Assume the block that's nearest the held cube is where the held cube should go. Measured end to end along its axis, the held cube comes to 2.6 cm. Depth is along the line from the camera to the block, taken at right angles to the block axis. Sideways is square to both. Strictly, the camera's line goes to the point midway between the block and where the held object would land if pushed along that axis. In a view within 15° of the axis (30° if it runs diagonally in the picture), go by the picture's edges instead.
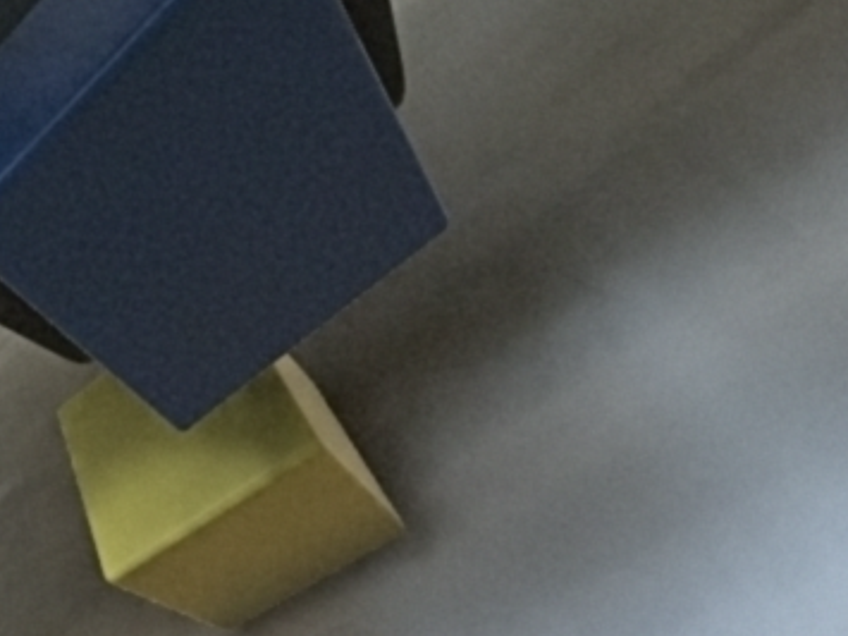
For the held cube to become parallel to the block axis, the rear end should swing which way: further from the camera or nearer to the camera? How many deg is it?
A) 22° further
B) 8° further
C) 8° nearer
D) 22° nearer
C
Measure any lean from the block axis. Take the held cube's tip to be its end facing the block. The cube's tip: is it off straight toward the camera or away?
Toward, by 8°.
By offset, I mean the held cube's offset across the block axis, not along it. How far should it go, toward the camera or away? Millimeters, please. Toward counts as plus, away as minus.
-6 mm
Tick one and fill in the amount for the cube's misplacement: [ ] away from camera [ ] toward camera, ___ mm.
Toward camera, 6 mm
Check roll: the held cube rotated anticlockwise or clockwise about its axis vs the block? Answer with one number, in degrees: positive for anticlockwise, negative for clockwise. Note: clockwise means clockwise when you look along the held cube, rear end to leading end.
3
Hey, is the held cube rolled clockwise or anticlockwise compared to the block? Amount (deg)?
3° anticlockwise
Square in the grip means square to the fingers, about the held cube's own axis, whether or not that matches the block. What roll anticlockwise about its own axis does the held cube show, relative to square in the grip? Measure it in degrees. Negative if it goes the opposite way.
1
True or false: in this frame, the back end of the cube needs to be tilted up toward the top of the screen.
False
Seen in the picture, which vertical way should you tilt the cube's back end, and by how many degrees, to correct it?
Down, 2°
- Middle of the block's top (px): [164, 423]
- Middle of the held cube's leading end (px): [253, 270]
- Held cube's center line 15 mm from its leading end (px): [155, 148]
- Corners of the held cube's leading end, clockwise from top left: [119, 299], [314, 125], [457, 227], [182, 439]
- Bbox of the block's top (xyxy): [52, 275, 323, 586]
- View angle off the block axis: 43°
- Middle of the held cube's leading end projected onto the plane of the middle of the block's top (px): [305, 334]
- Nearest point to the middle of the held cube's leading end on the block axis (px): [101, 376]
